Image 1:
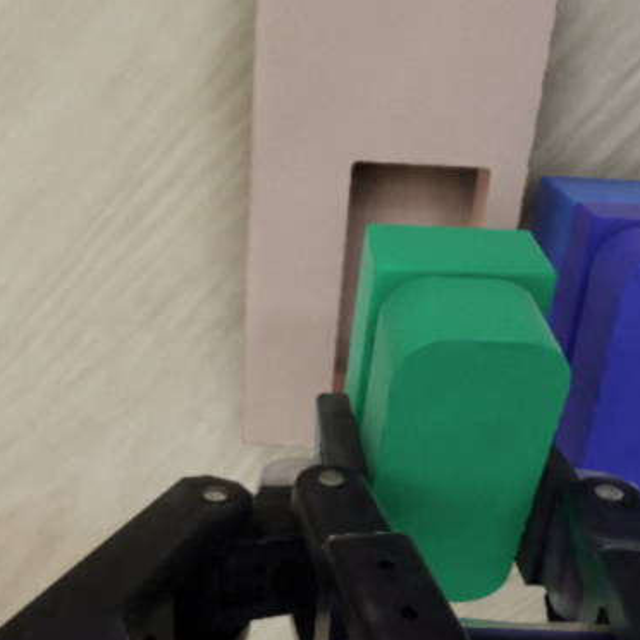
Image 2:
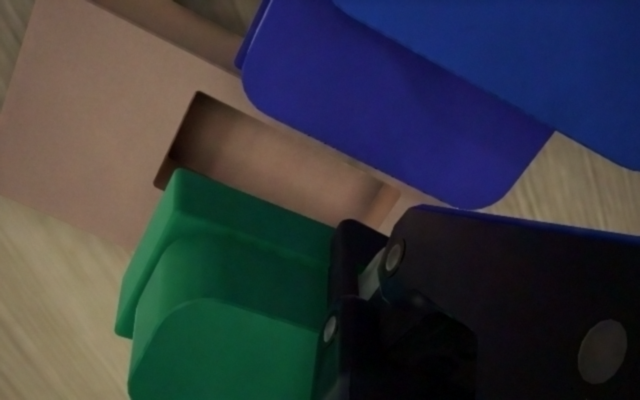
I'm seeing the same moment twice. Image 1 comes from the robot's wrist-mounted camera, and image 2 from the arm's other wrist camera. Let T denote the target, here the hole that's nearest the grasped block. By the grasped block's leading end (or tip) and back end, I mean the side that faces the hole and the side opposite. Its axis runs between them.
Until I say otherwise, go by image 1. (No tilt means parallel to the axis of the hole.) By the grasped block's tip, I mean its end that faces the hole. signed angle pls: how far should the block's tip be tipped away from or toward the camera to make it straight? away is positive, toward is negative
+11°
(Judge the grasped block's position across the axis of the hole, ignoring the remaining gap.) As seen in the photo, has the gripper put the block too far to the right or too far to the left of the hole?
It has put it too far to the right.
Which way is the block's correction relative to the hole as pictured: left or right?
Left
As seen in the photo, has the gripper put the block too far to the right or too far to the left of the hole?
It has put it too far to the right.
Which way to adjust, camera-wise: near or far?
Near.
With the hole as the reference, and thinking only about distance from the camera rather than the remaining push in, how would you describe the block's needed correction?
Closer to the camera
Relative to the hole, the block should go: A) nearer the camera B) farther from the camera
A
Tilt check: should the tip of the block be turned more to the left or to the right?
right
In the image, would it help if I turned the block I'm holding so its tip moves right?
Yes
